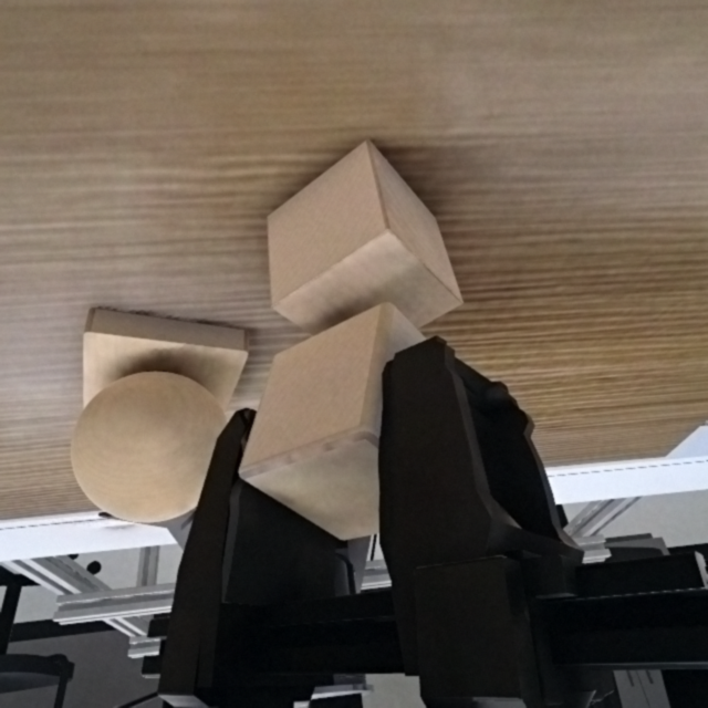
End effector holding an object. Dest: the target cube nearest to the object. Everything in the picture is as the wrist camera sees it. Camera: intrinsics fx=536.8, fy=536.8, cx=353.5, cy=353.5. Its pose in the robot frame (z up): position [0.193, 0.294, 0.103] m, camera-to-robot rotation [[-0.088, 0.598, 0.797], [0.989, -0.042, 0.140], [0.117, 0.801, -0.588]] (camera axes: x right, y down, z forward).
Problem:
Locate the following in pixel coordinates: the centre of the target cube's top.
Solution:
(369, 306)
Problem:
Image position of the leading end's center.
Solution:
(374, 373)
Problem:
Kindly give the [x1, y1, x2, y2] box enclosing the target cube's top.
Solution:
[268, 228, 465, 364]
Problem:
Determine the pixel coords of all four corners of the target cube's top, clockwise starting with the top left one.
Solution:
(268, 309), (389, 228), (465, 303), (355, 364)
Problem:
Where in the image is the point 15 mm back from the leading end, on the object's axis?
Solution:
(364, 432)
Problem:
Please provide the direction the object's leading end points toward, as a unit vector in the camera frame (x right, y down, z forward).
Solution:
[0.15, -0.73, 0.66]
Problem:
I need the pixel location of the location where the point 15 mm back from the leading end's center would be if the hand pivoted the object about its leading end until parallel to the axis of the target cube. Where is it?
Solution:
(385, 436)
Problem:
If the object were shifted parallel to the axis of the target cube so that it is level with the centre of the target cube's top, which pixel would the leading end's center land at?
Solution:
(367, 330)
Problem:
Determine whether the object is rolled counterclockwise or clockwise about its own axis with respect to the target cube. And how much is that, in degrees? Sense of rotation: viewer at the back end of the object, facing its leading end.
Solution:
1° counterclockwise
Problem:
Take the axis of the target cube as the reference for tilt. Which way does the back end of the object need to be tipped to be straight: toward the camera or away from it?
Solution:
The back end needs to be tipped away from the camera.
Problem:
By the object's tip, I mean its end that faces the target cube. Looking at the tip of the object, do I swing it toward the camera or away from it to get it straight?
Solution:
Toward
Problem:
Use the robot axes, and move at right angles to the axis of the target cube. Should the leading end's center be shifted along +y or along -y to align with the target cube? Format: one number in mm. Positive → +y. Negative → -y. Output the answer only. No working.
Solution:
-0.4
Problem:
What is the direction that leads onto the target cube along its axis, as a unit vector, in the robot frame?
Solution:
[0.00, 0.00, -1.00]
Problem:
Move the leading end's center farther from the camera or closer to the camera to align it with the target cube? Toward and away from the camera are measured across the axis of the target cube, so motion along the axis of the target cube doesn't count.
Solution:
closer
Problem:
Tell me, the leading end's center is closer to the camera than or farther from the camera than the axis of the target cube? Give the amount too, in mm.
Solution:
8.0 mm farther
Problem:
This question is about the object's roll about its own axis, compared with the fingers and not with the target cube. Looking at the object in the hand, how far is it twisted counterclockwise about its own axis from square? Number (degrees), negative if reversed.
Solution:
-1
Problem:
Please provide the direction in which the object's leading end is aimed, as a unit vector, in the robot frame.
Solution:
[0.07, 0.28, -0.96]
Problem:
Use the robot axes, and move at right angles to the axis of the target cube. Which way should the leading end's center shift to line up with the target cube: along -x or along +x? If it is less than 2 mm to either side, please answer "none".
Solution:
-x
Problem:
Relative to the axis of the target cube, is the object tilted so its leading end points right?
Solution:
yes
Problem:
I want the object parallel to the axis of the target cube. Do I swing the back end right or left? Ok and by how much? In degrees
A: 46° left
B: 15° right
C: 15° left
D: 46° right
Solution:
B
